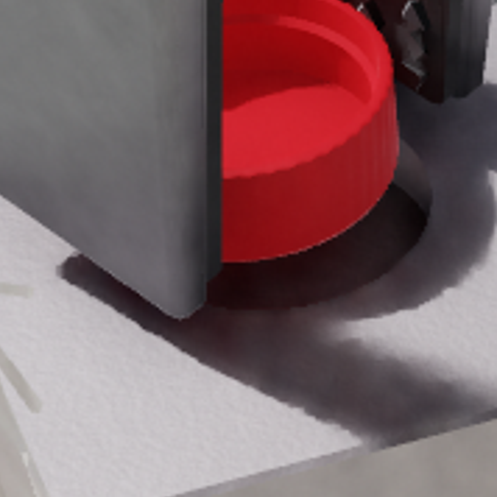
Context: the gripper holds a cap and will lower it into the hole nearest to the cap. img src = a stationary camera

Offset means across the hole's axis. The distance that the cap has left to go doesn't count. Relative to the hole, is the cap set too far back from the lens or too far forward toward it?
Too far back from the lens, 2.9 mm.

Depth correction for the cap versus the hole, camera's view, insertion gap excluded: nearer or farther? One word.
nearer

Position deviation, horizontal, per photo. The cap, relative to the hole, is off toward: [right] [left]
Left
